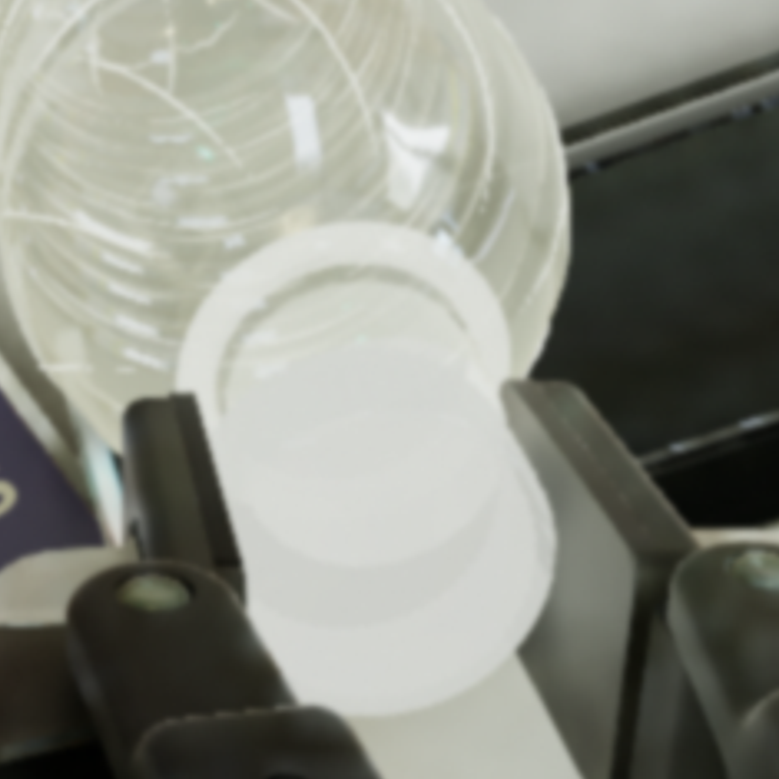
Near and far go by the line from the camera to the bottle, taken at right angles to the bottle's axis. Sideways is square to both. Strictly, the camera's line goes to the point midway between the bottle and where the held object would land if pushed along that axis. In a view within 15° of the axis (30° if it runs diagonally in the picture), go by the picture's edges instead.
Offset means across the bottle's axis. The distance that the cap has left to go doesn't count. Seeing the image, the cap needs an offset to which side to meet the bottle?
The right
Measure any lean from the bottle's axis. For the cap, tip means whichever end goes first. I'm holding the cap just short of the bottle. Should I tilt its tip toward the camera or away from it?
Toward the camera.
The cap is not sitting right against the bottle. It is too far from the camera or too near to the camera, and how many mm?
Too far from the camera, by 1.0 mm.
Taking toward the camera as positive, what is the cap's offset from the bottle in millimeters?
-1.0 mm
